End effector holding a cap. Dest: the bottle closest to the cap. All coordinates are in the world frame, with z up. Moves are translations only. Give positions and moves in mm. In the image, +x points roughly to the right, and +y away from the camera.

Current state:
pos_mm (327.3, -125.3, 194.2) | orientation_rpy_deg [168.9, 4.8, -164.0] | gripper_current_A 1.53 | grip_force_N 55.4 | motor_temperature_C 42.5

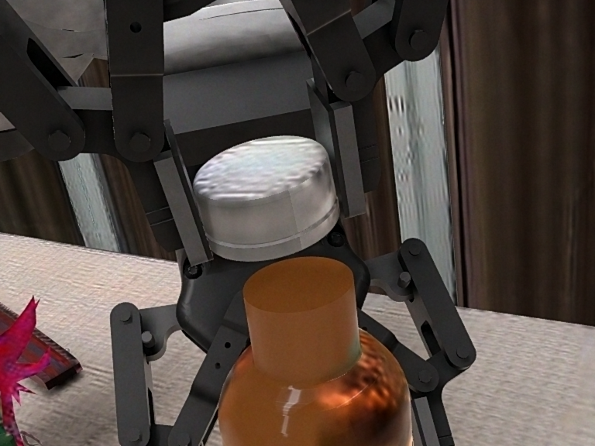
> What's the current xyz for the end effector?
(327.3, -125.3, 194.2)
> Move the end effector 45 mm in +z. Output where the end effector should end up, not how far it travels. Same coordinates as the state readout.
(327.3, -125.3, 239.2)
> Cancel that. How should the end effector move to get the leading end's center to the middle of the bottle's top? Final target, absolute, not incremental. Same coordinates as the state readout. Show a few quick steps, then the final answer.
Now at (327.3, -125.3, 194.2)
Move by (4.9, -2.3, -20.0)
x: 327.3 + 4.9 = 332.2
y: -125.3 - 2.3 = -127.6
z: 194.2 - 20.0 = 174.2
Answer: (332.2, -127.6, 174.2)
